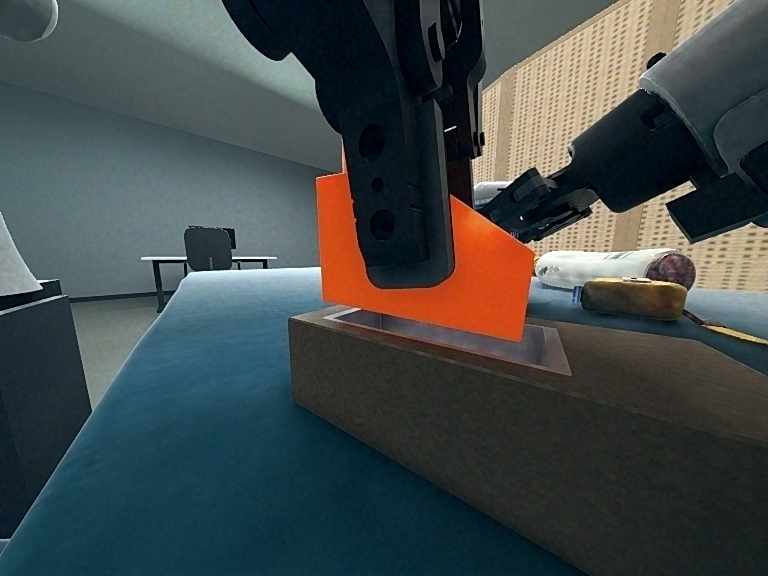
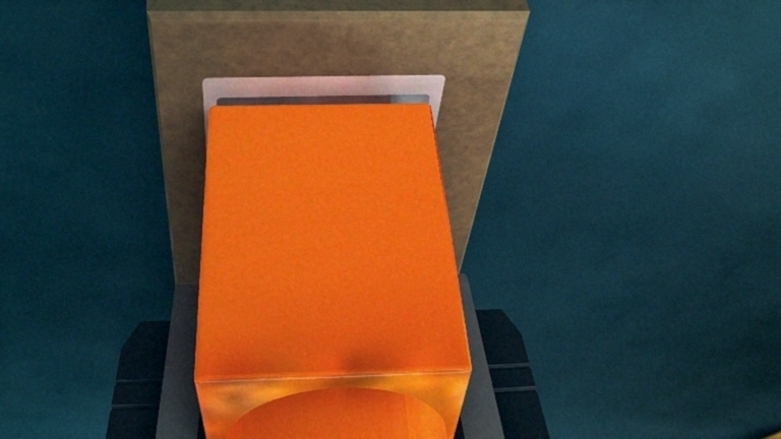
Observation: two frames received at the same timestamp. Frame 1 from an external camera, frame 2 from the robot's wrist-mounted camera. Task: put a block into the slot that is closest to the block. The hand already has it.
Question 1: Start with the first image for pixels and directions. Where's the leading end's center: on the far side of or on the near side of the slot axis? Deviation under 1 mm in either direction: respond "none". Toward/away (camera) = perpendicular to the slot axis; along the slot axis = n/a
far side
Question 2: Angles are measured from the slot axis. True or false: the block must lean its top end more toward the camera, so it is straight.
False
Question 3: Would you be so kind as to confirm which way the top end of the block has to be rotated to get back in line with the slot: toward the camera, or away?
Away
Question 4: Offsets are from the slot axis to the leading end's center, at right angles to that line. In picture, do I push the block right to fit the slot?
Yes
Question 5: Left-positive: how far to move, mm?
-5.0 mm
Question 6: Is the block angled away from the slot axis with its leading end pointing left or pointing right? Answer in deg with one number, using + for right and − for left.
-1
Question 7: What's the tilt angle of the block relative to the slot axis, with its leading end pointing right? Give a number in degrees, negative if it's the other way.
-1
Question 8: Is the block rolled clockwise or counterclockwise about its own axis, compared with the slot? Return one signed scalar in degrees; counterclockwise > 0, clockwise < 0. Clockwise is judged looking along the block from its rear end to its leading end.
+3
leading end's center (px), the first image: (417, 304)
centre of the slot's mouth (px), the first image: (431, 322)
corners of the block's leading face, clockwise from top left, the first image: (321, 301), (368, 286), (519, 308), (520, 343)
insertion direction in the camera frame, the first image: [-0.01, 0.99, 0.15]
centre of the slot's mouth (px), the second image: (314, 237)
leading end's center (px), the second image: (320, 242)
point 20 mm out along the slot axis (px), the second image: (327, 337)
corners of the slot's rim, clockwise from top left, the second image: (216, 97), (430, 94), (384, 337), (226, 347)
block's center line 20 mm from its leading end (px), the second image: (325, 351)
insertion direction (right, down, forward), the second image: [-0.15, -0.75, 0.64]
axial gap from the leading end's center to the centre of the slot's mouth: 5.5 mm
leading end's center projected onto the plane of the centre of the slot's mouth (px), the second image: (316, 216)
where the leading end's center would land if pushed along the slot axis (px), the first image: (417, 320)
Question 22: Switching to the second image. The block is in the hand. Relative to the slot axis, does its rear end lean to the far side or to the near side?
far side
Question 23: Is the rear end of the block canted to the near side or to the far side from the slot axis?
far side
